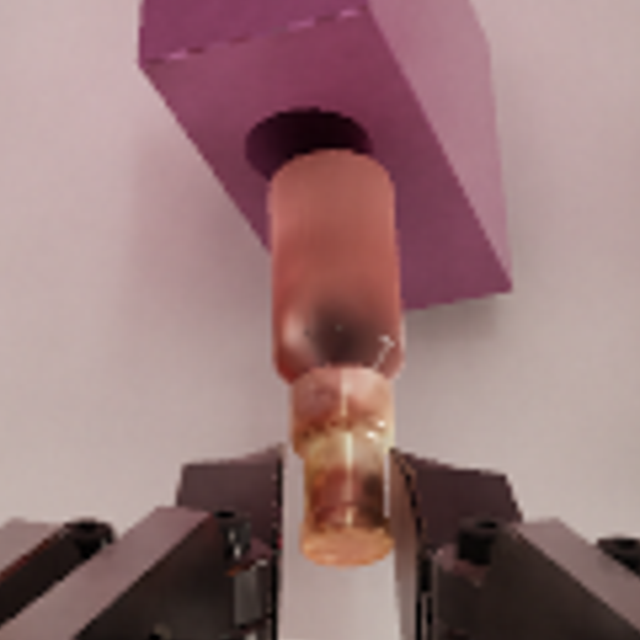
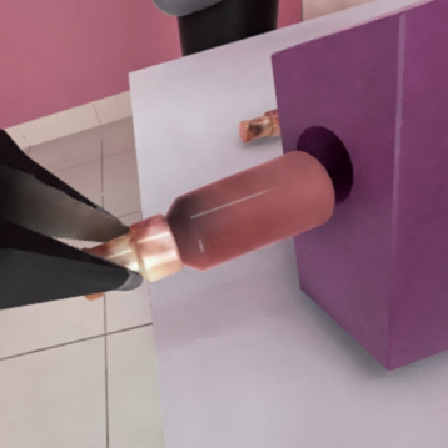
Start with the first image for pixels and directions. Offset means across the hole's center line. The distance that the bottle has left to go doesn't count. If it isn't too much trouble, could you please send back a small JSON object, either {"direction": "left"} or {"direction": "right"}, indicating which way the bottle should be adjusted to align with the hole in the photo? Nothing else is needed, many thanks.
{"direction": "left"}

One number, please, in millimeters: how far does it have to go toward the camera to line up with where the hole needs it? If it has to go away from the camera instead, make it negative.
+1.6 mm
